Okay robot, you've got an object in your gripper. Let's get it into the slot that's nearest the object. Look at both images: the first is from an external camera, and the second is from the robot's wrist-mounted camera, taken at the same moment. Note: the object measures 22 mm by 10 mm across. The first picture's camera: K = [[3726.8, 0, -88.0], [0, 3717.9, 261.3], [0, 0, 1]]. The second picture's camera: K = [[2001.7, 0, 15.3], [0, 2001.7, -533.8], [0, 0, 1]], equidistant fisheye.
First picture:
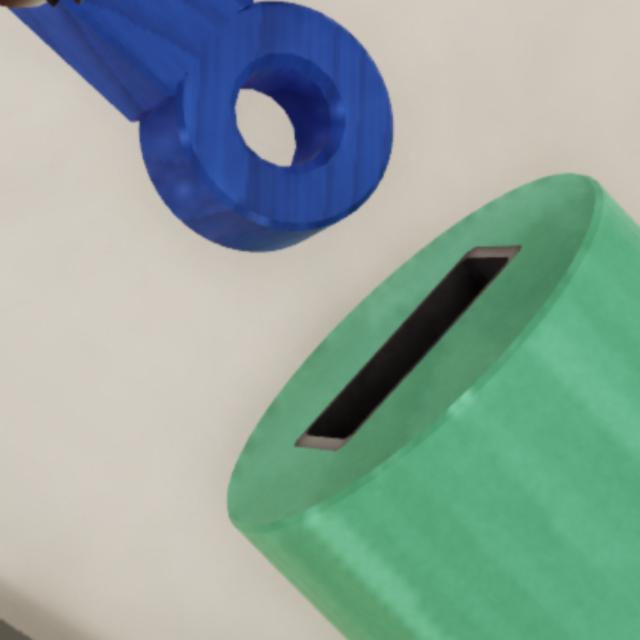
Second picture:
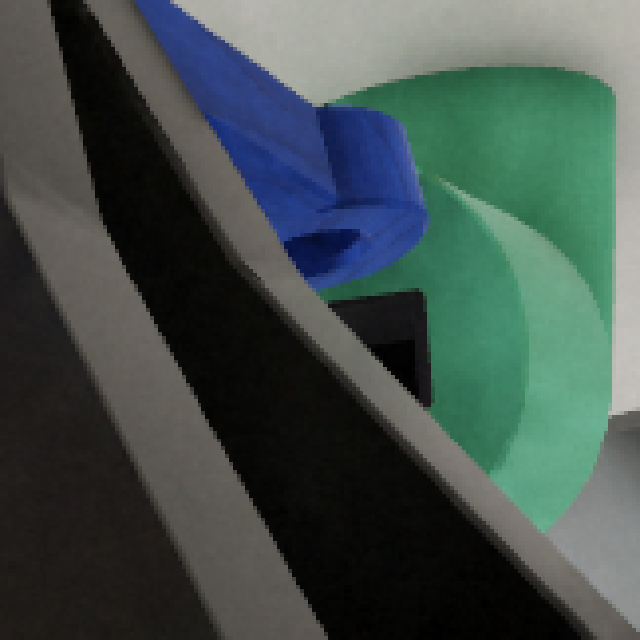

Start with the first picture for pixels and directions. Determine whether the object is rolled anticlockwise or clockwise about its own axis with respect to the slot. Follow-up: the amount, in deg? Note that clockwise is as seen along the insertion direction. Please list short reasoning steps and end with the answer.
Across its leading end, its midline runs from (317, 248) to (383, 165)
Matched to the slot, that would run from (313, 249) to (388, 163)
So it's rolled about 12° anticlockwise
Final answer: anticlockwise, 12 degrees

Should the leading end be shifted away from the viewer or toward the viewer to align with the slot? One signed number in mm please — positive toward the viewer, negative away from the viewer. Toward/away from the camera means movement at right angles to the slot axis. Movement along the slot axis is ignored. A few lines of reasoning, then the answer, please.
The first picture: leading end at (351, 206), slot at (407, 346)
The second picture: leading end at (344, 233), slot at (305, 364)
Let g be the gap along the axis, d the offset away from the first picture's camera, and s the offset to the right in the first picture
s ≈ 5.3 mm
In the first picture it looks 13.1 mm out along the axis: 0.96 g + 0.28 d = 13.1
In the second picture it looks -13.0 mm across the axis (down is positive): -1.0 d - 0.06 s = -13.0
Solving: g = 9.9 mm, d = 12.7 mm
Final answer: 12.7

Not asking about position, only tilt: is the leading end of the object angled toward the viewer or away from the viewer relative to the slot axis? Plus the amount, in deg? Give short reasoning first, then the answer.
If it were straight, the object would be seen about 76° from end-on
It's seen about 81° from end-on
Its back end leans 81 - 76 = 5° away from the viewer, so its leading end points toward the viewer
Final answer: toward, 5 degrees

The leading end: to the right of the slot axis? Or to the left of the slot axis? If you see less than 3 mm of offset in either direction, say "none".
right

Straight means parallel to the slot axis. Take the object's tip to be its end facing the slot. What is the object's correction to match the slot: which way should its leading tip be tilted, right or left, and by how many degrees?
Left, 3 degrees
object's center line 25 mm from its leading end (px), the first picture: (156, 25)
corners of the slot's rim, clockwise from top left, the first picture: (464, 257), (511, 256), (346, 439), (304, 435)
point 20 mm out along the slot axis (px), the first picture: (257, 192)
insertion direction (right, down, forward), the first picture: [0.69, 0.70, 0.17]
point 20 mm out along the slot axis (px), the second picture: (224, 345)
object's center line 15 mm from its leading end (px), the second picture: (279, 195)
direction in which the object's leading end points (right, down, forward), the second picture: [0.51, 0.54, 0.67]
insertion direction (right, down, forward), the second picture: [0.49, 0.47, 0.73]
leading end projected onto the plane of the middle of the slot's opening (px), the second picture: (379, 247)
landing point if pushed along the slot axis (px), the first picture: (422, 280)

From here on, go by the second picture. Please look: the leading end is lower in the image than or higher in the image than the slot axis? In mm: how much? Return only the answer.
higher, 13.4 mm

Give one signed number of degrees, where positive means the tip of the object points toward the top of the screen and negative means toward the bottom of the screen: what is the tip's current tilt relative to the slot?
-4

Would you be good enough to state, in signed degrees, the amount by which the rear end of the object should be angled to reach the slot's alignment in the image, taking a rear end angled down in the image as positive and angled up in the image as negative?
+4°
